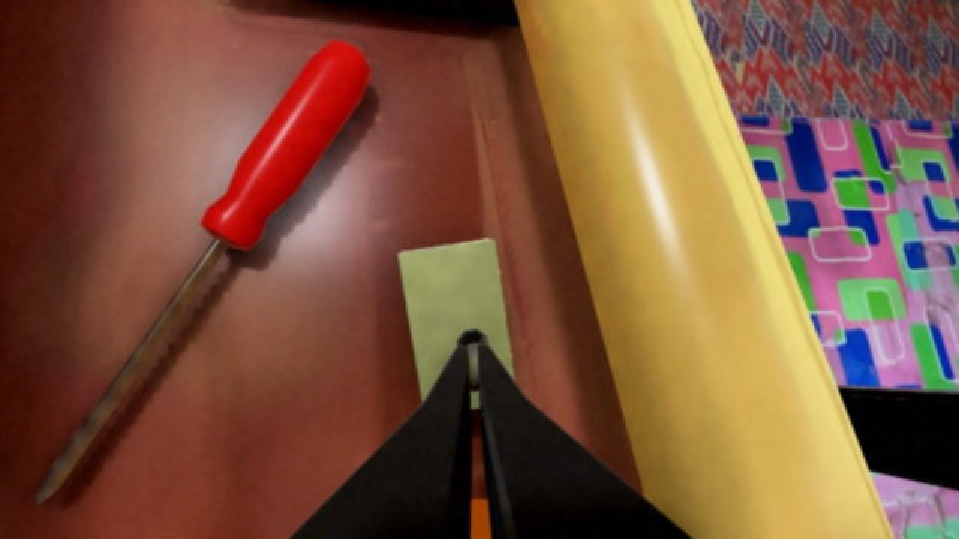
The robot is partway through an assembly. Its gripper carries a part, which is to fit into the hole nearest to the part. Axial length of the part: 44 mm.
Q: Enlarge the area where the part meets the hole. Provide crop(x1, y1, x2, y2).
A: crop(400, 280, 550, 430)
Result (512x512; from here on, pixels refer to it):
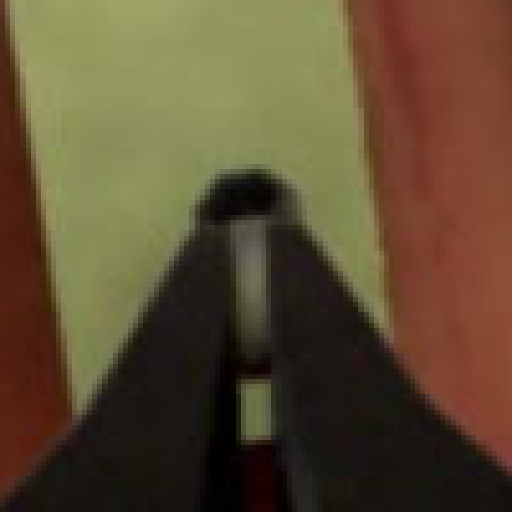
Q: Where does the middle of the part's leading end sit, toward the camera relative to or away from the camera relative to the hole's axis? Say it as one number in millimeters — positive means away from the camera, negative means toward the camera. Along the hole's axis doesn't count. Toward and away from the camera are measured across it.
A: 2.9
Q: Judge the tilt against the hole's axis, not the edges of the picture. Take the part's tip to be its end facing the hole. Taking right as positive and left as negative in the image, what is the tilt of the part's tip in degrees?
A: 2.9°
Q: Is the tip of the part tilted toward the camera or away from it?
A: away
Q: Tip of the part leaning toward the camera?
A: No
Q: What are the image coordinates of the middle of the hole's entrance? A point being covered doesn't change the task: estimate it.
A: [248, 222]
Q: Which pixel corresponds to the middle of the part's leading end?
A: [251, 254]
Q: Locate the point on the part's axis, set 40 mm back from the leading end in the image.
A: [252, 352]
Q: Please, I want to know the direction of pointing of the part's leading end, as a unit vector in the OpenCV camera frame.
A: [-0.02, 0.02, 1.00]
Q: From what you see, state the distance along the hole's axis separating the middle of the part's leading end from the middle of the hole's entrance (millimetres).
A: 0.7 mm
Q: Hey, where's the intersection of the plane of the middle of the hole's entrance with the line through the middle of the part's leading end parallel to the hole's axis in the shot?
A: [250, 252]
